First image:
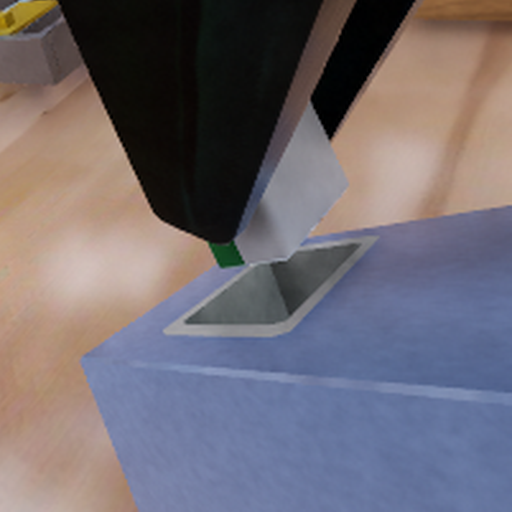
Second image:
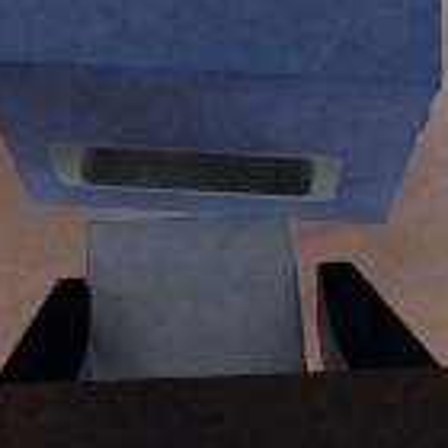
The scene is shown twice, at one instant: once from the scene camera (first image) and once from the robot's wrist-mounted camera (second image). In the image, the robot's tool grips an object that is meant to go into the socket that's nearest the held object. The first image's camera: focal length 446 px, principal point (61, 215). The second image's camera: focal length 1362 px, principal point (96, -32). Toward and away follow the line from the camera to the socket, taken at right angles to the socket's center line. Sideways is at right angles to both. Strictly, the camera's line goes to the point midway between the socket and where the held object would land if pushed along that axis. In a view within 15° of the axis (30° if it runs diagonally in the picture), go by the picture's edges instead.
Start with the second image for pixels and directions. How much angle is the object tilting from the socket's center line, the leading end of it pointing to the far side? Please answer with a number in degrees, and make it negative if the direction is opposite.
-1

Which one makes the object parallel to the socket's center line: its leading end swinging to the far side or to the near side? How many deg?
1 degree to the far side

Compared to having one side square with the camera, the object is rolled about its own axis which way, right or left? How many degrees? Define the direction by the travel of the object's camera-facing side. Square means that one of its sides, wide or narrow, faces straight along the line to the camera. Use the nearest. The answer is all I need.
1 degree left

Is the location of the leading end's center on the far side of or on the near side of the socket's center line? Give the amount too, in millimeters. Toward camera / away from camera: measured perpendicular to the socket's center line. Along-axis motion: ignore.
5.1 mm to the near side

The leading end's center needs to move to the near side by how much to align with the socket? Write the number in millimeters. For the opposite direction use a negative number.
-5.1

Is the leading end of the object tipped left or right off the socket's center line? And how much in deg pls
7 degrees left

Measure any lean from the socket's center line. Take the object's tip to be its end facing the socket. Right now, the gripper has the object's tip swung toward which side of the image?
Left
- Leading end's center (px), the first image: (288, 228)
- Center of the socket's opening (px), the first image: (274, 282)
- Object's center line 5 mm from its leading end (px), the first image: (274, 198)
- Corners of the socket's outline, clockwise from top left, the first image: (178, 325), (269, 254), (364, 242), (282, 324)
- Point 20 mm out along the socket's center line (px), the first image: (230, 164)
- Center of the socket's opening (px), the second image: (193, 172)
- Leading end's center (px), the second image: (188, 223)
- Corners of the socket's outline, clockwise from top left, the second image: (70, 145), (317, 159), (309, 197), (82, 184)
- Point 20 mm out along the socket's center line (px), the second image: (185, 329)
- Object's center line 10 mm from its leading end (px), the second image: (193, 305)
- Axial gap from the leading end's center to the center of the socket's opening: 8.1 mm
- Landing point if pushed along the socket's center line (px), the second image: (192, 160)
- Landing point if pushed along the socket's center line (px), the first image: (307, 279)
